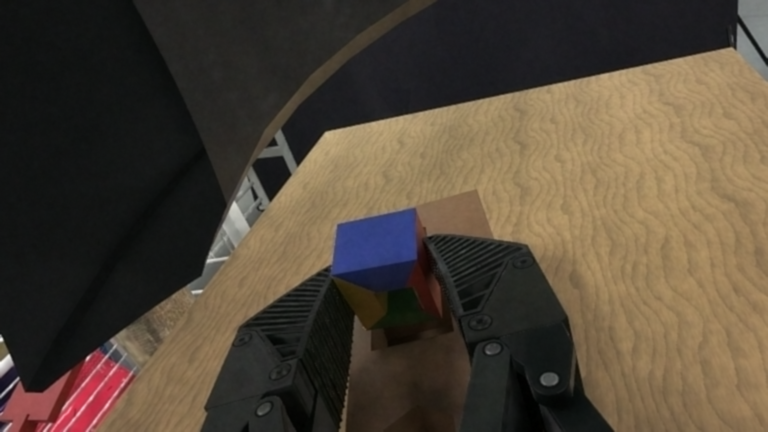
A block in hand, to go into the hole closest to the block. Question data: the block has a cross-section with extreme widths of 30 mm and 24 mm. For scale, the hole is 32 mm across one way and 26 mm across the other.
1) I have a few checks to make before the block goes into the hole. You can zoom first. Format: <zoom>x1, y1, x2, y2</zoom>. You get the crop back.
<zoom>310, 190, 530, 410</zoom>
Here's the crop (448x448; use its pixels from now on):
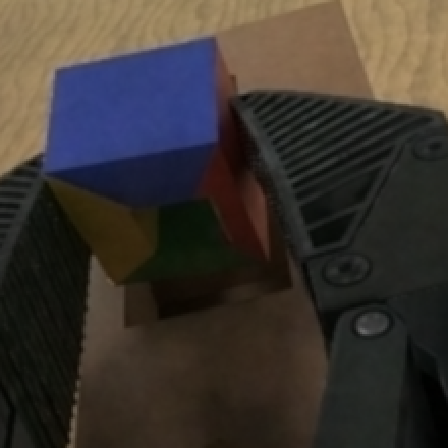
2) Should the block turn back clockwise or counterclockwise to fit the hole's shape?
counterclockwise
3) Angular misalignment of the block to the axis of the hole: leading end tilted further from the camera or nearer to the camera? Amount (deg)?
12 deg further
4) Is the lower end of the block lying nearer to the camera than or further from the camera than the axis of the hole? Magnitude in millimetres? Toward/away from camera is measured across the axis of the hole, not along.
4.6 mm further
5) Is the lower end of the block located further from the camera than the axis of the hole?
yes
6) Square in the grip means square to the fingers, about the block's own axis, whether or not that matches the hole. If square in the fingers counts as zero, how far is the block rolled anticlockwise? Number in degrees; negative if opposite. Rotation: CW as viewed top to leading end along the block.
-8
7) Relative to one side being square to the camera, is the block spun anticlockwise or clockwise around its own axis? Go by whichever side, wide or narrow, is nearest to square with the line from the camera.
clockwise
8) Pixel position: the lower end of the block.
(190,222)
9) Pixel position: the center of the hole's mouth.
(203,259)
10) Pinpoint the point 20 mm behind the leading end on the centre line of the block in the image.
(158,159)
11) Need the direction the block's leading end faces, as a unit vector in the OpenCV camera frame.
[0.31, 0.68, 0.67]
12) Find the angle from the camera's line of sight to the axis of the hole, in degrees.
49
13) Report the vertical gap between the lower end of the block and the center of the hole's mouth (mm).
5.8
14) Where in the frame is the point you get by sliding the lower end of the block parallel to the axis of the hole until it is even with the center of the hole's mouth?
(198,243)
